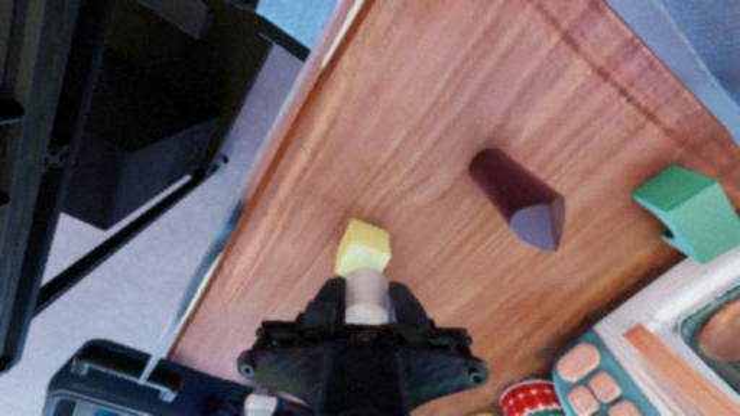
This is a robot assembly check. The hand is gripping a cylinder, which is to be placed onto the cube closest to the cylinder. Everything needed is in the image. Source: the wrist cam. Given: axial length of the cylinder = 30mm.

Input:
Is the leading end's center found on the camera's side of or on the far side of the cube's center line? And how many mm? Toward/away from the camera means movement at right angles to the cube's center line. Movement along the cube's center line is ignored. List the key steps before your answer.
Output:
Leading end at (365, 284), cube at (362, 264)
Gap along the axis ≈ 8.5 mm
Pushed straight on, it lands at (365, 275)
Its miss has a component of 10.8 px away from the camera
Scale that way ≈ 1.16 px/mm
Offset = 10.8 / 1.16 = 9.3 mm
Answer: 9.3 mm to the far side
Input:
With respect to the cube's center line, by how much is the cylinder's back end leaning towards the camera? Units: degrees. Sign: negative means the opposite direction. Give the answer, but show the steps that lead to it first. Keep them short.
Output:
If it were straight, the cylinder would be seen about 42° from end-on
It's seen about 43° from end-on
Its back end leans 43 - 42 = 1° away from the camera, so its leading end points towards the camera
Answer: -1
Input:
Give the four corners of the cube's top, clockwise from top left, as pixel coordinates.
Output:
(349, 240), (392, 255), (373, 286), (333, 273)
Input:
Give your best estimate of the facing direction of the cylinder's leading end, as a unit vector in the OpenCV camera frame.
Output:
[0.00, -0.49, 0.87]
